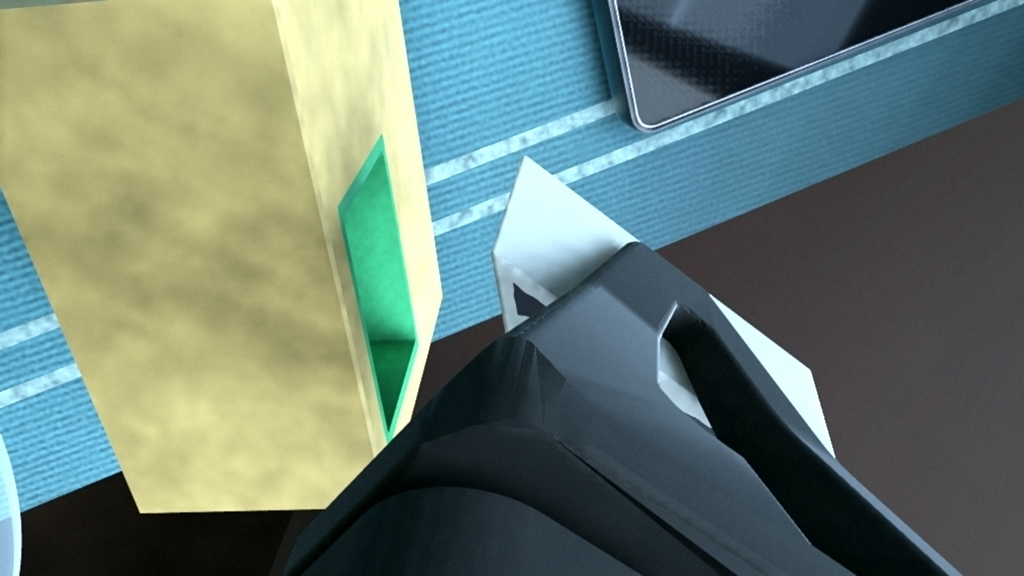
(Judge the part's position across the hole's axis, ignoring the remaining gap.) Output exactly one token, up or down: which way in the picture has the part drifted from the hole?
down

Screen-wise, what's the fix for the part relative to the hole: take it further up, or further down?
Take it further up on the screen.

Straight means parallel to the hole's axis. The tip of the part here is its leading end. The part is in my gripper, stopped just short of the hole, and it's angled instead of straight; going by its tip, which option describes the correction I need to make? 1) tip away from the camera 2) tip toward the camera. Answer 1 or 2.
2

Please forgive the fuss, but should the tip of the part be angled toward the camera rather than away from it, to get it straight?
Yes

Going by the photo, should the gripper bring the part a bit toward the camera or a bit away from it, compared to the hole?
A bit away from the camera, 27.2 mm.

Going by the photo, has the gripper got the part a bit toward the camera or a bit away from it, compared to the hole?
A bit toward the camera, 27.2 mm.

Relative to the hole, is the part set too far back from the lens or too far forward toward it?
Too far forward toward the lens, 27.2 mm.
